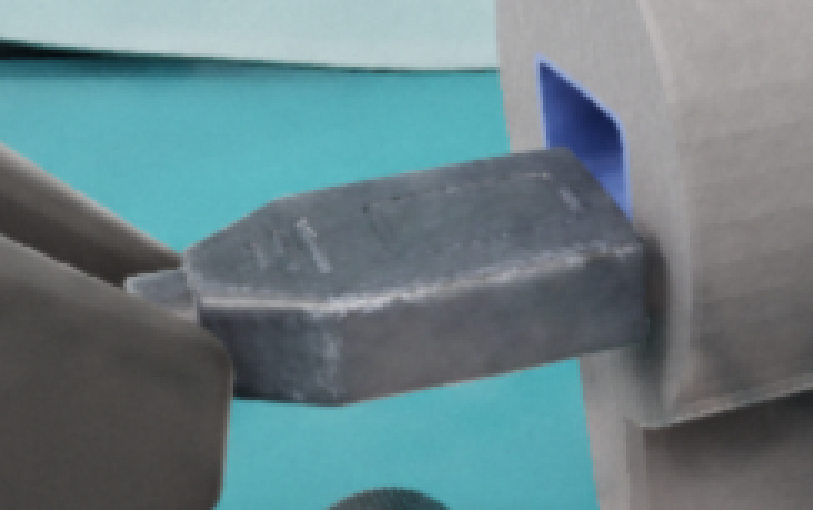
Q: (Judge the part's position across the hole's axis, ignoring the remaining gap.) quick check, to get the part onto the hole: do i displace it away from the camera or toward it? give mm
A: away from the camera, 7 mm
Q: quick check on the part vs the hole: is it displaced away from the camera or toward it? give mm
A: toward the camera, 7 mm
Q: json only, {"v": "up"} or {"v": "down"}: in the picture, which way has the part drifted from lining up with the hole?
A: {"v": "down"}
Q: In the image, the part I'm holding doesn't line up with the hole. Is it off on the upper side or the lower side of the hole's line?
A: lower
